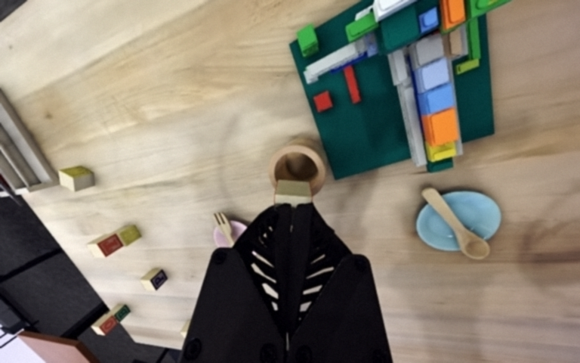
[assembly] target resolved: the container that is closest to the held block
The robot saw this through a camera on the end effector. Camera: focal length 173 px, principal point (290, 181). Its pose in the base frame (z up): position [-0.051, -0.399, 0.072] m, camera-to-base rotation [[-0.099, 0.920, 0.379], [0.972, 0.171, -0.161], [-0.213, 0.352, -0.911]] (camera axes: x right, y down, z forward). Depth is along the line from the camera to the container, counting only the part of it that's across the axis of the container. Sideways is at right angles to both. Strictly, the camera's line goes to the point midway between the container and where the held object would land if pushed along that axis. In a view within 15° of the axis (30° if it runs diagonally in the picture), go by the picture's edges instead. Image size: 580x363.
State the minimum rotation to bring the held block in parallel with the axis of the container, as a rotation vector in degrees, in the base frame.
[11, -2, 0]
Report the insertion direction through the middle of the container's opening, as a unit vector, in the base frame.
[0.00, 0.00, -1.00]
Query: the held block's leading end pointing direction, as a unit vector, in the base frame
[-0.04, -0.19, -0.98]
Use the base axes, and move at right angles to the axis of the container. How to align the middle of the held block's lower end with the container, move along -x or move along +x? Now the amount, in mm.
16 mm -x
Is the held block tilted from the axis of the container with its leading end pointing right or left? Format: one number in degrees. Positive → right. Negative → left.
-11
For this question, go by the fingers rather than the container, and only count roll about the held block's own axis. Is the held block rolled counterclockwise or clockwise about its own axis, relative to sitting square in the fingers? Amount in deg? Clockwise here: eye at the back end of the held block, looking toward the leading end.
2° clockwise
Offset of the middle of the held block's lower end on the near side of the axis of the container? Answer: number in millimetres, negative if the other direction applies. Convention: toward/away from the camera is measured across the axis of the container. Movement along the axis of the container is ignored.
-15
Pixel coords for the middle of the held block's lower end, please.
(292, 194)
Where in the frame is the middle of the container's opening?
(295, 174)
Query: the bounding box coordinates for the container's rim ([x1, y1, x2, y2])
[274, 152, 318, 194]
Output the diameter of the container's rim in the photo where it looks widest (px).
45
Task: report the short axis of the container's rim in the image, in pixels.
42
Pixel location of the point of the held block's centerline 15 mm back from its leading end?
(292, 202)
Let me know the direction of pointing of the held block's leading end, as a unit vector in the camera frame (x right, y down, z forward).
[0.03, -0.42, 0.91]
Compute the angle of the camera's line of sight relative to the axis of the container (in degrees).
21
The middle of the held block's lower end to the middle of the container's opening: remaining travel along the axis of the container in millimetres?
Can't tell exactly from this far: roughly 0 to 17 mm. A closer look would settle it.
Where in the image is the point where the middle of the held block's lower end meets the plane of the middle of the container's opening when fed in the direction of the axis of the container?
(295, 189)
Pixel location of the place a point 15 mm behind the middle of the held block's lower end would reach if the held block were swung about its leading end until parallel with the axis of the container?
(289, 201)
